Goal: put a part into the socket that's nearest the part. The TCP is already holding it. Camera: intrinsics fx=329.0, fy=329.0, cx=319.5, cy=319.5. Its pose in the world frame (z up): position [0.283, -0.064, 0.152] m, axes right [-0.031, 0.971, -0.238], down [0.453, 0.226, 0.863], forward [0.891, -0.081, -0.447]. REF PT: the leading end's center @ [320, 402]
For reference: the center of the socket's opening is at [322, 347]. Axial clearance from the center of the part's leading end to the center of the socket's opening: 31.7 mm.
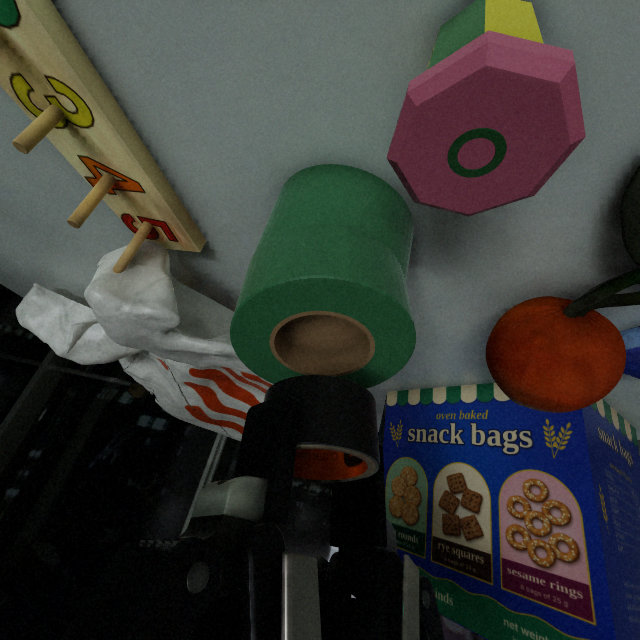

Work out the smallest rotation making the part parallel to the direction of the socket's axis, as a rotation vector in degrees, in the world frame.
[0, -3, 0]
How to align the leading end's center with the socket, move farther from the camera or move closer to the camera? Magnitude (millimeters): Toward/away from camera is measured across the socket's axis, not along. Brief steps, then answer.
Leading end at [320, 402], socket at [322, 347]
Gap along the axis ≈ 31.7 mm
Pushed straight in, it lands at [322, 344]
Its miss has a component of 3.8 px closer to the camera
Scale that way ≈ 1.28 px/mm
Offset = 3.8 / 1.28 = 3.0 mm
Answer: 3.0 mm farther
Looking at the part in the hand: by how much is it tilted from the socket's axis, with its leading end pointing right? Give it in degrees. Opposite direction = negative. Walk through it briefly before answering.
Leading end at [320, 402]
20 mm back along its center line: [317, 451]
If it were straight, that would be at [318, 450]
The difference has a component of 0.2 px left
At about 2.63 px/mm, that's 0.2 / 2.63 = 0.1 mm
Its tail end leans asin(0.1 / 20) = 0° that way
Answer: 0
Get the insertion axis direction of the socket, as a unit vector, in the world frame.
[0.28, -0.18, -0.94]
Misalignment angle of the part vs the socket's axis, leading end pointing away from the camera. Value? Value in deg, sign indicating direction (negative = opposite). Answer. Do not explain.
-3
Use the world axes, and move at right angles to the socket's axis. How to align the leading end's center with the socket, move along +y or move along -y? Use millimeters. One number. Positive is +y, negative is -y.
0.0
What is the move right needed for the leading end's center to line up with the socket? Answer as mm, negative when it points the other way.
-0.2
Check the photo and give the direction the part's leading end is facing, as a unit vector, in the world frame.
[0.23, -0.18, -0.96]
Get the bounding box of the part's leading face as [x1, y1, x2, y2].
[265, 374, 375, 425]
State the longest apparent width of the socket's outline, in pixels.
96
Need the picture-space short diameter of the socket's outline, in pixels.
60
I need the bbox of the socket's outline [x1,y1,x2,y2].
[274, 314, 370, 374]
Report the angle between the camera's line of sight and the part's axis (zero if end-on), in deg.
64
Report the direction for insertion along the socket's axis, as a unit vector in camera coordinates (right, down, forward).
[0.04, -0.73, 0.68]
